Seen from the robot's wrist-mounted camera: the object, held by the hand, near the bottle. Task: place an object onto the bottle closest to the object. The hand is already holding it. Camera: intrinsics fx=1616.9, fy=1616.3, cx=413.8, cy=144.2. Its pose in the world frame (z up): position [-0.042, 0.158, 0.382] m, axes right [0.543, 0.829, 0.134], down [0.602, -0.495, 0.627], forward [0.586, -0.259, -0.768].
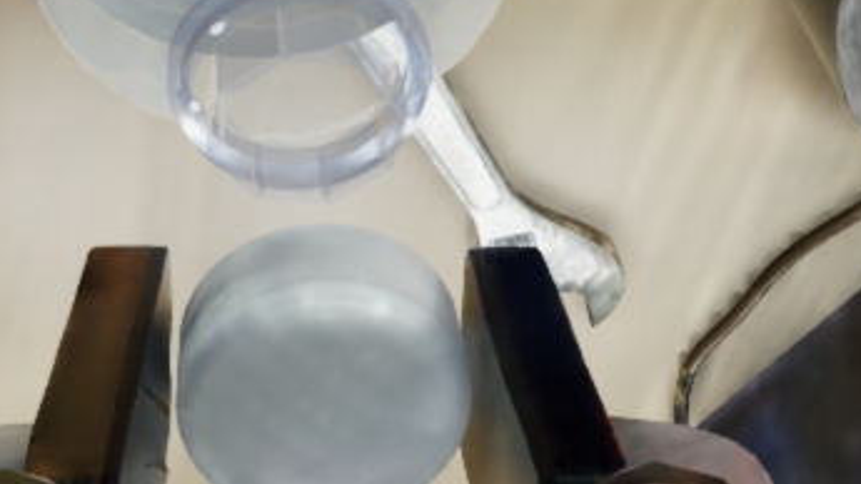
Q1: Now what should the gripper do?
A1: Swing the object's back end 2.9° right and 9.0° to the far side, pivoting on its leading end. Move the object 2.2 mm to the near side. Then push it straight on.

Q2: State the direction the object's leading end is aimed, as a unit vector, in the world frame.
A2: [0.16, -0.04, -0.99]

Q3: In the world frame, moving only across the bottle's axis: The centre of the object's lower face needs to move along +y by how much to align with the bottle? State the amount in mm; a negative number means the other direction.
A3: 2.3
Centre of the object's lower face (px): [320, 343]
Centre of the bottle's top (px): [307, 131]
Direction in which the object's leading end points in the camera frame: [-0.07, -0.50, 0.86]
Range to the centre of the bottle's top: 17.2 cm

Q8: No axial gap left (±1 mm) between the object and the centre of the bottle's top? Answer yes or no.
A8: No
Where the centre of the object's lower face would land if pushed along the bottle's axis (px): [296, 149]
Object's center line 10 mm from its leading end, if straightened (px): [330, 425]
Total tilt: 9.5°
